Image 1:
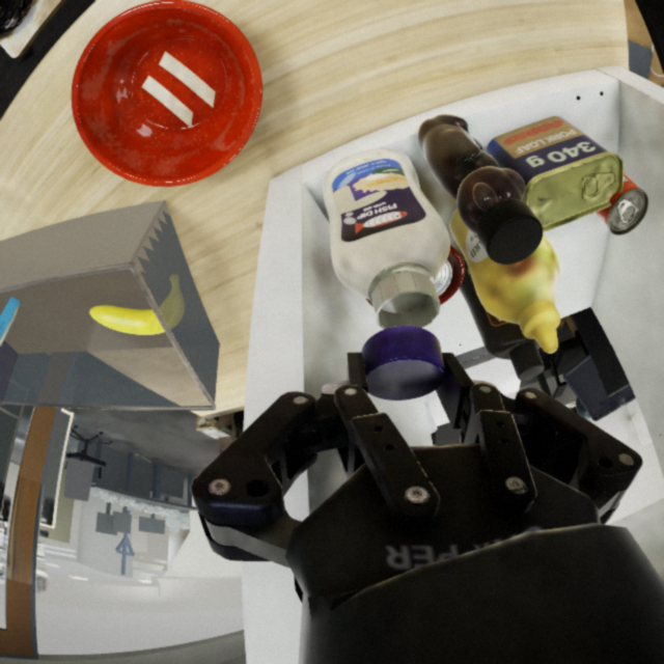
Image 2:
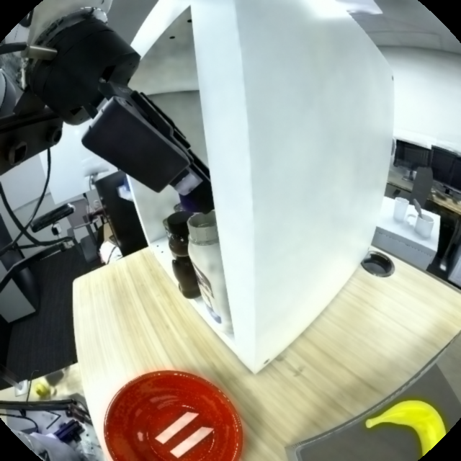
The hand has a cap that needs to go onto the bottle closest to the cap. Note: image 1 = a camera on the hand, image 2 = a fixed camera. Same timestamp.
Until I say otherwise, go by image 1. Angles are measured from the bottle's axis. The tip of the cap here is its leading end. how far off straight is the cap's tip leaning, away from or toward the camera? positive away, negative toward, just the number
+4°
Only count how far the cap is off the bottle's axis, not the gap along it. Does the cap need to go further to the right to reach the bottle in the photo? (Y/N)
Y
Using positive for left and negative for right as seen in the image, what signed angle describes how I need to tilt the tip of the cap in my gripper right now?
5°
